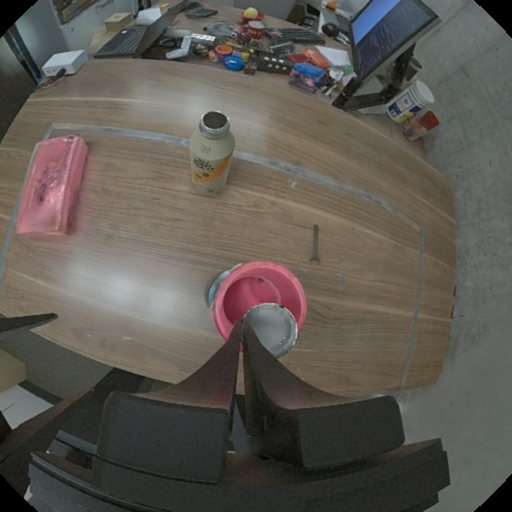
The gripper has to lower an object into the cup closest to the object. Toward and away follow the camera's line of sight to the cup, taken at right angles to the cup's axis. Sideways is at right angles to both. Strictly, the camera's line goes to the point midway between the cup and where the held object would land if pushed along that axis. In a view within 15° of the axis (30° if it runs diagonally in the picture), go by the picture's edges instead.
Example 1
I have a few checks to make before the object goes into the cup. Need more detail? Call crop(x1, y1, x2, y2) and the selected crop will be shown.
crop(180, 240, 380, 440)
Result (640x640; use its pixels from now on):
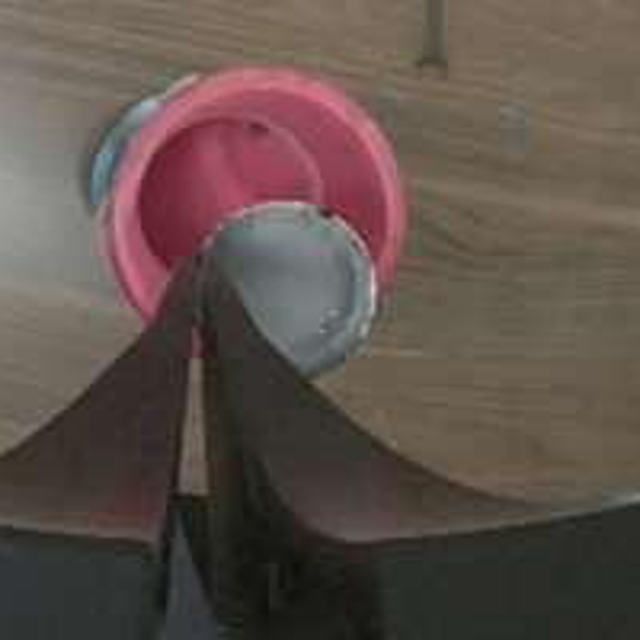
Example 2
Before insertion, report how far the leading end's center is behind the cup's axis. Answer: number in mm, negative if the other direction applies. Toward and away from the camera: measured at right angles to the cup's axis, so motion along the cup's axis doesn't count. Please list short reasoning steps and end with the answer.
Leading end at (275, 283), cup at (265, 222)
Gap along the axis ≈ 6.5 mm
Pushed straight in, it lands at (267, 278)
Its miss has a component of 30.3 px away from the viewer
Scale that way ≈ 4.23 px/mm
Offset = 30.3 / 4.23 = 7.2 mm
Answer: 7.2
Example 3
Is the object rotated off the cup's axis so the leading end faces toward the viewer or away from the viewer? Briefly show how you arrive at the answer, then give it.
If it were straight, the object would be seen about 19° from end-on
It's seen about 11° from end-on
Its rear end leans 19 - 11 = 8° toward the viewer, so its leading end points away from the viewer
Answer: away
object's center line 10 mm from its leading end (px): (281, 291)
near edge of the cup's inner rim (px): (152, 152)
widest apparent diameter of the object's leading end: 168 px
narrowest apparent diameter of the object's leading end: 162 px
